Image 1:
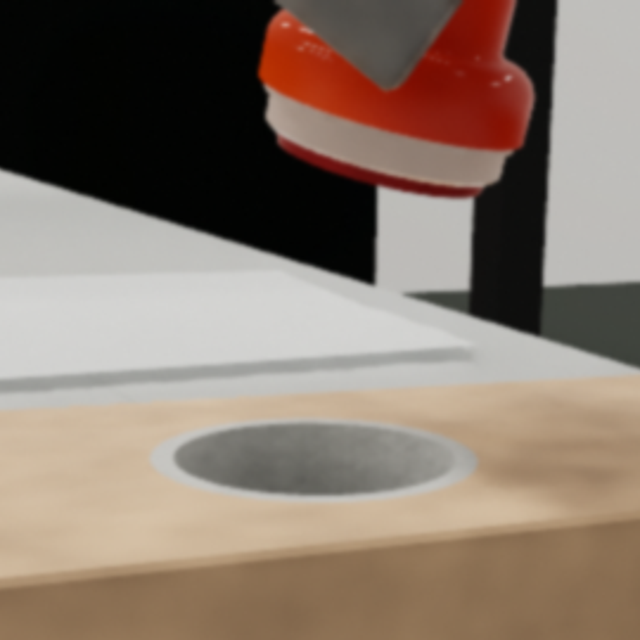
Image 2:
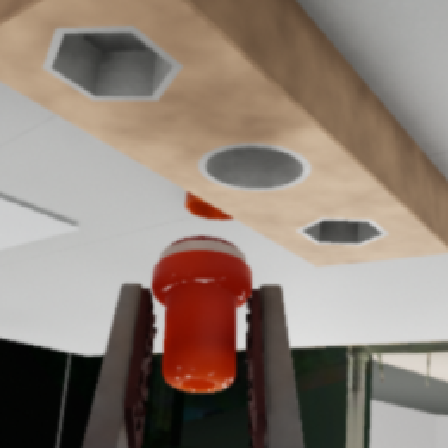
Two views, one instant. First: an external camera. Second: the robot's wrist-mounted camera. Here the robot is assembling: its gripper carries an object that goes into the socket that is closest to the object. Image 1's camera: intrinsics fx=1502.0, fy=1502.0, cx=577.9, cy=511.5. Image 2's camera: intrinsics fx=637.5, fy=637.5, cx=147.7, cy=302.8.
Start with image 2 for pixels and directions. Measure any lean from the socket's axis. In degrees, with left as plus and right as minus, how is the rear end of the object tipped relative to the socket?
-3°
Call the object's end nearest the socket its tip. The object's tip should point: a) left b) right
b
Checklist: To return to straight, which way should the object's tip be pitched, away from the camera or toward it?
The tip should be pitched 13° toward the camera.
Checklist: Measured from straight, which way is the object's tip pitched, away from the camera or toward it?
The tip is pitched 13° away from the camera.
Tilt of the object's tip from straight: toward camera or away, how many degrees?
Away, 13°
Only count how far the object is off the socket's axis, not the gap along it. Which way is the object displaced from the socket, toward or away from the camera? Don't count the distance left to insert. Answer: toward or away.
toward
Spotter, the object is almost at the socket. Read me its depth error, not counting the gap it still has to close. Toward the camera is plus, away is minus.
+3 mm
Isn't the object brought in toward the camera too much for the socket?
Yes
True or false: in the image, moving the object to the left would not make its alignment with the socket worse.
False
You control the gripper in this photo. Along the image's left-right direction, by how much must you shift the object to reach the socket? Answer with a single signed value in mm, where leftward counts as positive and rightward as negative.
-12 mm
